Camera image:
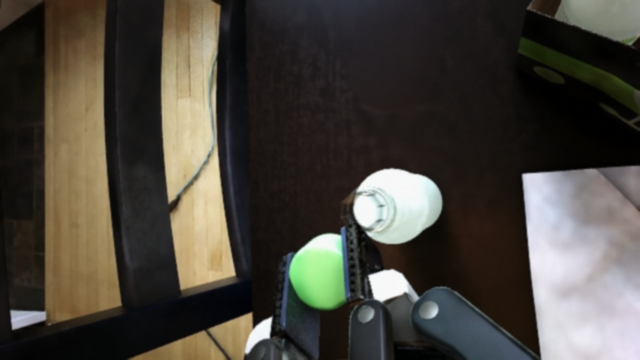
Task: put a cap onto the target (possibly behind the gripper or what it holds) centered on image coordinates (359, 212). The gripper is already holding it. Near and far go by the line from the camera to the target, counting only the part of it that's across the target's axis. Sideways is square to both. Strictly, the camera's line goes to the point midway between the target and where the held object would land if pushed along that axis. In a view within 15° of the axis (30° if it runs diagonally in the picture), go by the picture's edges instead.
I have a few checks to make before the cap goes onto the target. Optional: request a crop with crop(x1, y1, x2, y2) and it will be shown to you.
crop(230, 130, 460, 360)
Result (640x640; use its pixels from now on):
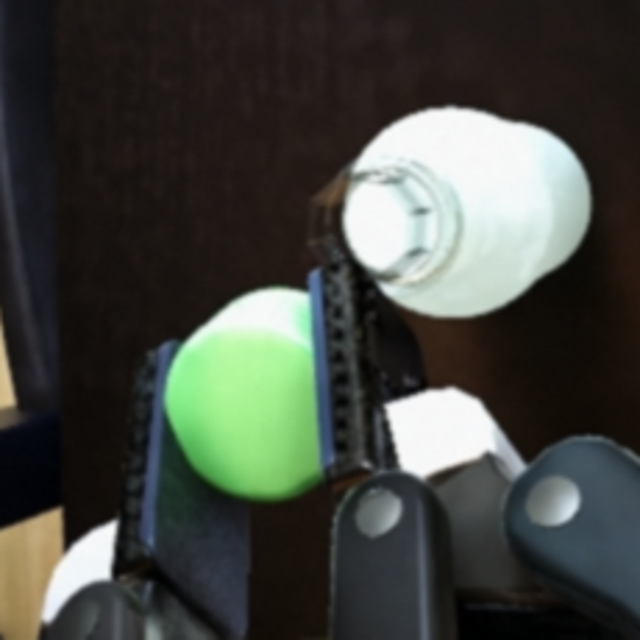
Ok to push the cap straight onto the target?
No. Tilt the cap's rear end 8.2° toward the top of the picture and 3.8° to the far side, pivoting on its leading end. Move the cap 17.4 mm toward the top of the picture and 8.5 mm to the near side. Then push it straight on.
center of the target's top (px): [359, 229]
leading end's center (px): [286, 371]
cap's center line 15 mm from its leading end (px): [257, 405]
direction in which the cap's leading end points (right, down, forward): [0.29, -0.09, 0.95]
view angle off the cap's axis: 22.9°
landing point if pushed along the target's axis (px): [349, 340]
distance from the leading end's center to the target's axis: 19.4 mm
